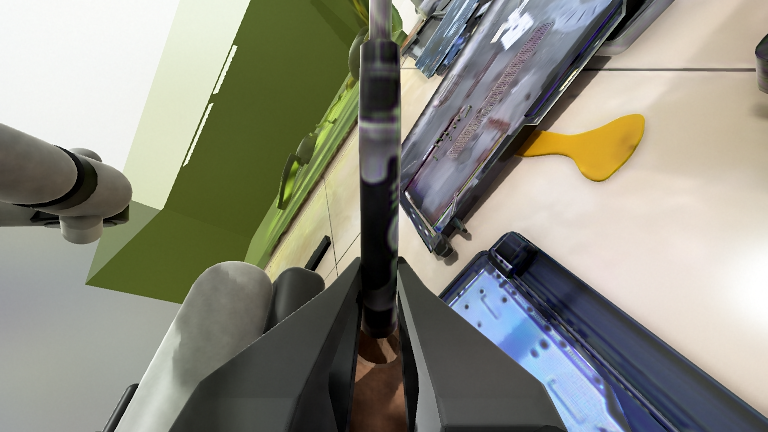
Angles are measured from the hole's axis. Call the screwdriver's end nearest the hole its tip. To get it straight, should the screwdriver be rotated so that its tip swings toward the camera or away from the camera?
Toward the camera

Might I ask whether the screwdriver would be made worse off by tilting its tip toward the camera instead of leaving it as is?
No

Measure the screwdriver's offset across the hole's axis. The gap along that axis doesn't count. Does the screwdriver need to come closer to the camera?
Yes.

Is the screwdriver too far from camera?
Yes

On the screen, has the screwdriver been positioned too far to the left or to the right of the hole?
It has been positioned too far to the left.

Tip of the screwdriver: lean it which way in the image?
Left
